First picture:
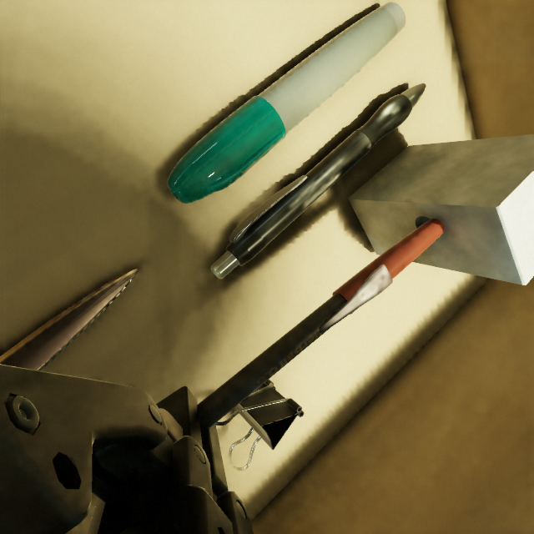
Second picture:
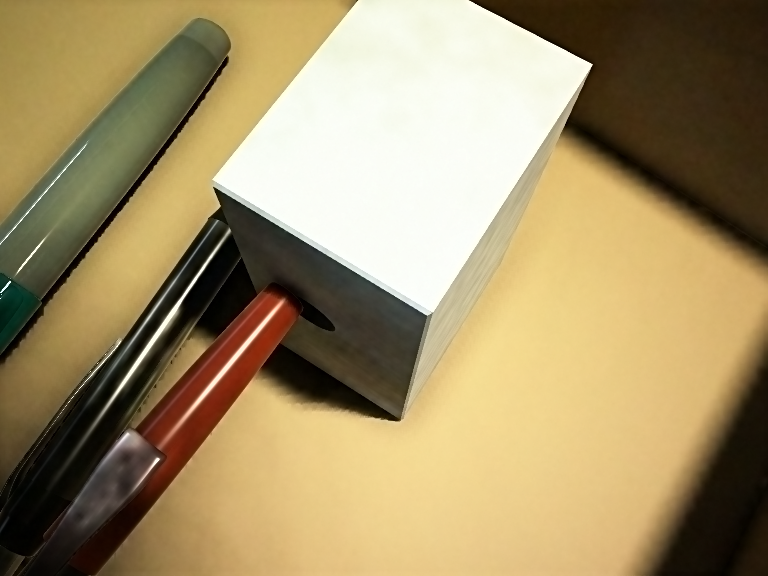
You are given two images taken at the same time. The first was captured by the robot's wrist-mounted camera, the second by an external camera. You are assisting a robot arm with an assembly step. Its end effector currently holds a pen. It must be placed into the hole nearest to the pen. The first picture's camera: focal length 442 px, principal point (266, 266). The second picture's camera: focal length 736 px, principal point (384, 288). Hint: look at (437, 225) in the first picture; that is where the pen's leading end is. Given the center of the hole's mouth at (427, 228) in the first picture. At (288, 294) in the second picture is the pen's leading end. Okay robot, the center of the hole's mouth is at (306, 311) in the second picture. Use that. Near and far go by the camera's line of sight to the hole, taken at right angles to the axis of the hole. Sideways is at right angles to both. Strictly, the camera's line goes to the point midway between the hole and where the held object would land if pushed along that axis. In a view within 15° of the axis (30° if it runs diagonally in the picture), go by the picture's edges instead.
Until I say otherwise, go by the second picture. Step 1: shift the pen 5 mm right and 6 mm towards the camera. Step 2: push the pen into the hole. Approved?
Not yet. That move goes the wrong way. Swing the pen's tail end 4° right and 2° towards the camera, pivoting on its leading end. Shift the pen 5 mm right and 6 mm away from the camera. Then slide it straight in.
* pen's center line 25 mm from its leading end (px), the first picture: (396, 258)
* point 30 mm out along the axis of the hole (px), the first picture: (382, 271)
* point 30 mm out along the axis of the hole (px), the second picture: (211, 445)
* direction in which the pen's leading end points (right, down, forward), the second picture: [0.60, -0.76, 0.27]
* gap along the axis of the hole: 1 mm
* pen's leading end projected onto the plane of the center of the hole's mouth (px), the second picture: (290, 290)
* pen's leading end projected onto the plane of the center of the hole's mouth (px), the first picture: (438, 224)

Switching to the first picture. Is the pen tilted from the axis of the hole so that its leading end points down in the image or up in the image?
down

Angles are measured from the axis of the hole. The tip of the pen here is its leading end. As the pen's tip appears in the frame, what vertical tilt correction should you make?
Tip tilted up
